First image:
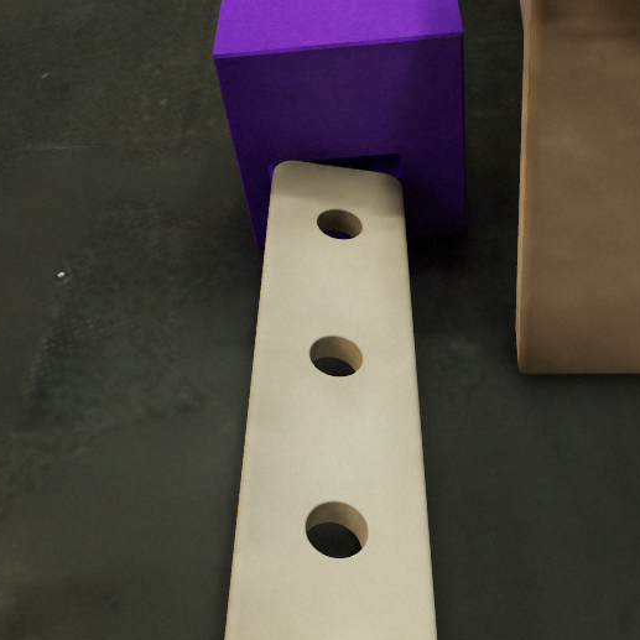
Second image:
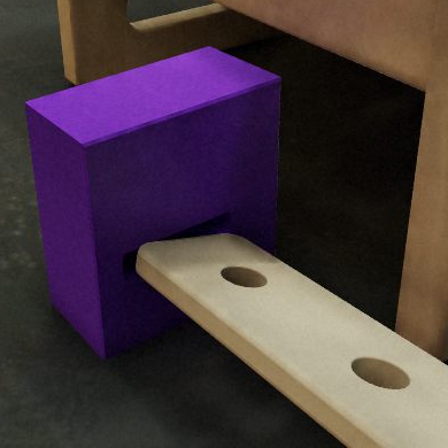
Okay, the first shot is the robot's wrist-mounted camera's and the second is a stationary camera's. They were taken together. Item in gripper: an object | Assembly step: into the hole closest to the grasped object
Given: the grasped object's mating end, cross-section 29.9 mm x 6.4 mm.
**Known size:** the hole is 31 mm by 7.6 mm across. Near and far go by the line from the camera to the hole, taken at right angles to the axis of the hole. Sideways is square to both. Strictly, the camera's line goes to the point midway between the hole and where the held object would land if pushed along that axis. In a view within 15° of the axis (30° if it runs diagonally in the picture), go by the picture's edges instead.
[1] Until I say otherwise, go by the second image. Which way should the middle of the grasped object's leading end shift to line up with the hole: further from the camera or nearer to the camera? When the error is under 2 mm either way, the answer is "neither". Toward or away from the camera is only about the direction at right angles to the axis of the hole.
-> neither
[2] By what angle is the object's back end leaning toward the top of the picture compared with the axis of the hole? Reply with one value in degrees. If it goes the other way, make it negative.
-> 1.7
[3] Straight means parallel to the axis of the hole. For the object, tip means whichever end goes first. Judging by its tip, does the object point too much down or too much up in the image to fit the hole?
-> down
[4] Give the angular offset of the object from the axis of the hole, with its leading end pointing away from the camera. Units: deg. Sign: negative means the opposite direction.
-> 2.4
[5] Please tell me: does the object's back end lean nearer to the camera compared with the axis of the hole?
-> yes
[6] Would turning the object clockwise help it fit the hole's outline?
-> No.
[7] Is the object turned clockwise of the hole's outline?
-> Yes.
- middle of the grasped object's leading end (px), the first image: (335, 174)
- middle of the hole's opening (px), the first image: (335, 171)
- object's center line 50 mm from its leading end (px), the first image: (333, 330)
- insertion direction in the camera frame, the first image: [0.00, -0.68, 0.74]
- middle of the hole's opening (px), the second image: (178, 245)
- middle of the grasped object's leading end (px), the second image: (181, 248)
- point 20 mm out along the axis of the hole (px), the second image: (232, 287)
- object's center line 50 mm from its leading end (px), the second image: (337, 360)
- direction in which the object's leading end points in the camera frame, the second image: [-0.48, -0.34, 0.81]
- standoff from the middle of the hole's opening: 0.10 cm
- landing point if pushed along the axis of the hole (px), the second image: (178, 246)
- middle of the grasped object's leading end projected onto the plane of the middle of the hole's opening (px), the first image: (335, 172)
